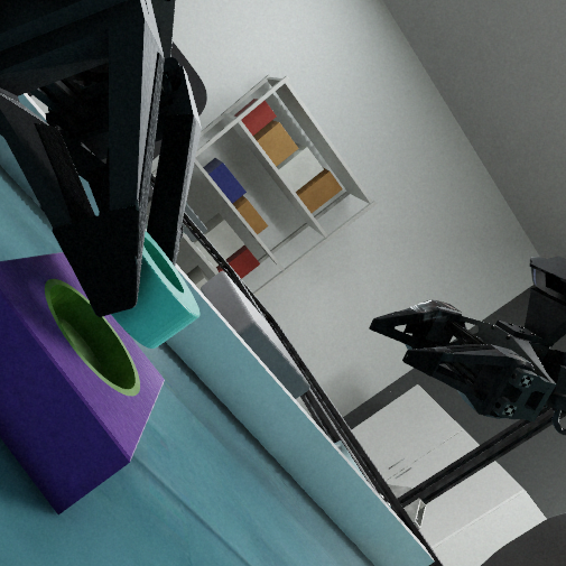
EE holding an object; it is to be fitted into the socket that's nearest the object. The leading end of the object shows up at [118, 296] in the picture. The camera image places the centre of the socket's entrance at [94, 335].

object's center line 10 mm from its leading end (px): [141, 279]
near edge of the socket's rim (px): [77, 349]
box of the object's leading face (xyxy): [77, 246, 156, 349]
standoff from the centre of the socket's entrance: 15.3 mm
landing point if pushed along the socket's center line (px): [84, 323]
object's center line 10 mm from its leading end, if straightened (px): [140, 278]
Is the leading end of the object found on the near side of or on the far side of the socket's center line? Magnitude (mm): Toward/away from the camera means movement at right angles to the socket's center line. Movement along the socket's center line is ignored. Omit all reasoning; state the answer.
0.4 mm to the near side
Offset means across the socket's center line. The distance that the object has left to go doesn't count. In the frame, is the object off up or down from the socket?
up
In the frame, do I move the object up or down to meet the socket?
down
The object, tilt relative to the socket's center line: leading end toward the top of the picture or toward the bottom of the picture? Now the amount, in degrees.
2 deg up
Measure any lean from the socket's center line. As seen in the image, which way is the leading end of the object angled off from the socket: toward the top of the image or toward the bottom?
top
